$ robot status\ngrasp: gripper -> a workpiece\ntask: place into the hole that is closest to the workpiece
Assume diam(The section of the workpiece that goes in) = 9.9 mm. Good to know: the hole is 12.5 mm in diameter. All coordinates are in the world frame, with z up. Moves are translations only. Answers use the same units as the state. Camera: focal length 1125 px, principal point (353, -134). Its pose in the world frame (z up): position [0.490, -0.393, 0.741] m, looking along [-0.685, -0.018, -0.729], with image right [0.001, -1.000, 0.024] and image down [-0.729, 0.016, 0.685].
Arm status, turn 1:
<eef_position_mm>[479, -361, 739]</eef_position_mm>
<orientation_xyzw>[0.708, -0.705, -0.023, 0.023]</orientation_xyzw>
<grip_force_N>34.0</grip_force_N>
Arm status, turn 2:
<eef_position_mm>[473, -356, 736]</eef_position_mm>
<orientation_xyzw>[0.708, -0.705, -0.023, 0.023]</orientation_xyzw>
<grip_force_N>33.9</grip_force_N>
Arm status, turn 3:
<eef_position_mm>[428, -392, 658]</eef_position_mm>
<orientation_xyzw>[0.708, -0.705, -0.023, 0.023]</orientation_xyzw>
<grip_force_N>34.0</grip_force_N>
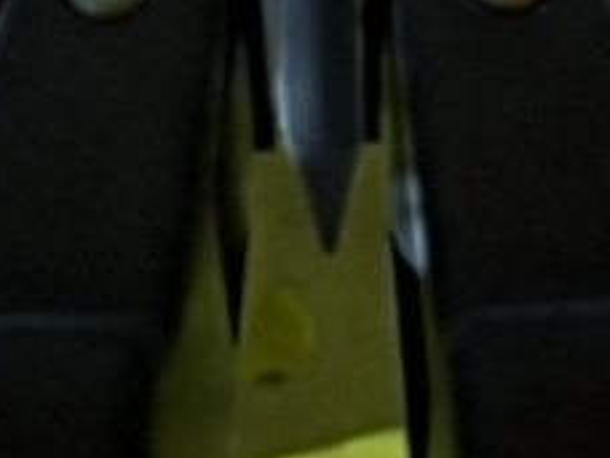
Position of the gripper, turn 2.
[473, -356, 736]

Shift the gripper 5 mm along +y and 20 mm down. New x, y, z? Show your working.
Now at [428, -392, 658]
Move by [0, 5, -20]
x: 428 + 0 = 428
y: -392 + 5 = -387
z: 658 - 20 = 638
So: [428, -387, 638]

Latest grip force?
34.0 N

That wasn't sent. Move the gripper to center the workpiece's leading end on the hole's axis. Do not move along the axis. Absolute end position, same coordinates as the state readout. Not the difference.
[428, -383, 660]
